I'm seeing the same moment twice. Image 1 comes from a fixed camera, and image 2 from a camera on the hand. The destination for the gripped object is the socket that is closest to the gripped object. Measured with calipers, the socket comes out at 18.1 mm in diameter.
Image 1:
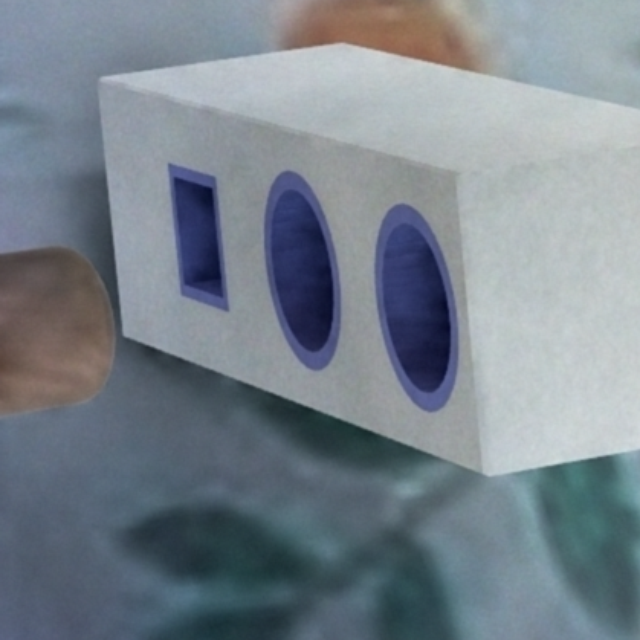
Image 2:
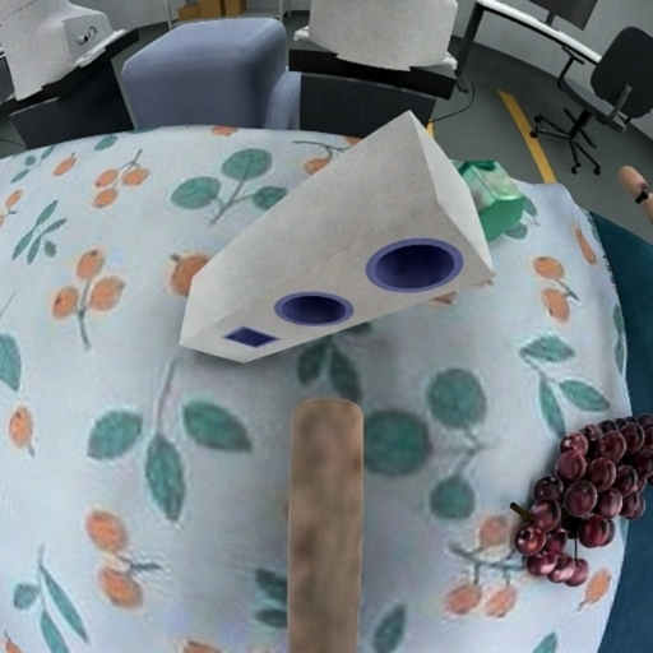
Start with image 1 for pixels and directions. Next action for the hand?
Move the gripped object 1.7 mm toward the top of the picture and 5.1 mm further from the camera. Then push it straight in.
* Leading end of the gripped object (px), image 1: [105, 318]
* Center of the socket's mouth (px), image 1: [302, 270]
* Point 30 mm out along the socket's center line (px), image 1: [43, 312]
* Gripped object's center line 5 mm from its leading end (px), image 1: [61, 325]
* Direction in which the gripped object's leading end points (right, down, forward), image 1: [0.89, -0.14, 0.43]
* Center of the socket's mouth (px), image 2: [313, 311]
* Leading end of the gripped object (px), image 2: [328, 398]
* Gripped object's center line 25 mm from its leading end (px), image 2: [326, 500]
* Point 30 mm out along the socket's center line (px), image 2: [310, 420]
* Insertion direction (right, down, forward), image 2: [0.02, -0.92, 0.39]
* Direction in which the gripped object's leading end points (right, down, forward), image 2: [0.02, -0.92, 0.39]
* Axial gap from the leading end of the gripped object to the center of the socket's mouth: 24.9 mm
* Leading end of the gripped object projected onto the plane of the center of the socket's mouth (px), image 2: [329, 306]
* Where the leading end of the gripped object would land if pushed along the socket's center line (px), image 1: [320, 283]
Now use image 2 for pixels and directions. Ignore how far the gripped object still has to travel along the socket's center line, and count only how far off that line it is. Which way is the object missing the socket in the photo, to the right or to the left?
It's missing it to the right.
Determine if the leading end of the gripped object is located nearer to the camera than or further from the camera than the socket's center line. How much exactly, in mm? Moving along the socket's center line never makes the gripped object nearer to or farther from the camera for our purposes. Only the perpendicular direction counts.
3.3 mm nearer
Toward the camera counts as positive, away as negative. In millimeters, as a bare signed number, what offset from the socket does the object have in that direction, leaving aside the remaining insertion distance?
3.3
